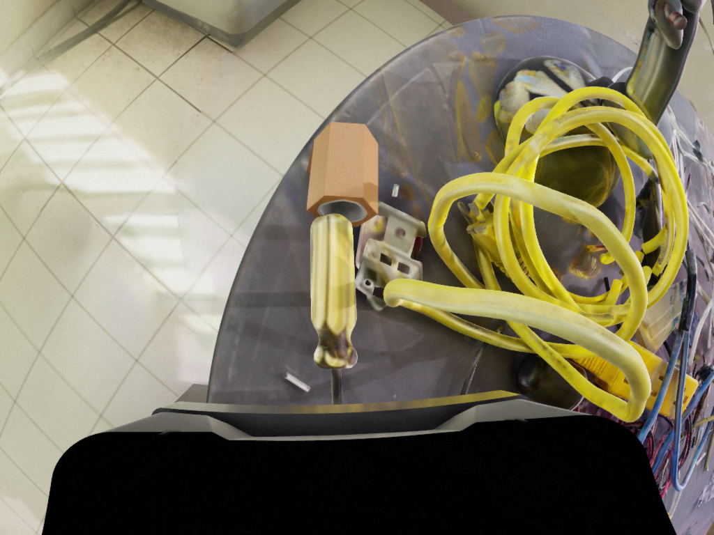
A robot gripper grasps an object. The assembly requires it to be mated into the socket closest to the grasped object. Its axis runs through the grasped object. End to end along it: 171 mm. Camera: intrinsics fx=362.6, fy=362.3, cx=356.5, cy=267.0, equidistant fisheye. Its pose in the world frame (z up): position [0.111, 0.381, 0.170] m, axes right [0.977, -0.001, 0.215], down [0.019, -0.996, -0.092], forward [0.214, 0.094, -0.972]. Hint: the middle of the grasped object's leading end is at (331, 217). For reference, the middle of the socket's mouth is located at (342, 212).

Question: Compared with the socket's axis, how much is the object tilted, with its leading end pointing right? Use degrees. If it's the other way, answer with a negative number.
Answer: -4
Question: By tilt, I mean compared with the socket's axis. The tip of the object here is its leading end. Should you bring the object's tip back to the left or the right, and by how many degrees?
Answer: The right, 4°
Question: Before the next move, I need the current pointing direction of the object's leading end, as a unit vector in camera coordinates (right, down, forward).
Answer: [-0.05, -0.95, 0.32]
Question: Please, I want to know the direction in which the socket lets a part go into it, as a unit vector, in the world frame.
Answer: [0.08, 0.97, -0.24]
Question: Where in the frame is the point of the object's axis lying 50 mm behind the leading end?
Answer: (334, 331)
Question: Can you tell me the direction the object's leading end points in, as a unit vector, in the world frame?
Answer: [0.00, 0.97, -0.23]
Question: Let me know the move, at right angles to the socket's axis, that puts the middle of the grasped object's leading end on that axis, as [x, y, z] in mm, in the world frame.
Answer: [4.7, -0.2, 0.8]
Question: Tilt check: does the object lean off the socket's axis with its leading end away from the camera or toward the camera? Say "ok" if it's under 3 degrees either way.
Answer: ok
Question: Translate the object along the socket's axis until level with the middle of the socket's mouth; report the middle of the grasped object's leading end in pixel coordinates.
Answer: (331, 211)
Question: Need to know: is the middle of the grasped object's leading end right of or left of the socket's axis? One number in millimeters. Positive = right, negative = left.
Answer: -5
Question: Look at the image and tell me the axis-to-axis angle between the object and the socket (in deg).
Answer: 5 degrees
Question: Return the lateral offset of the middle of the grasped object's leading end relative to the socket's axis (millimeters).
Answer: 5 mm
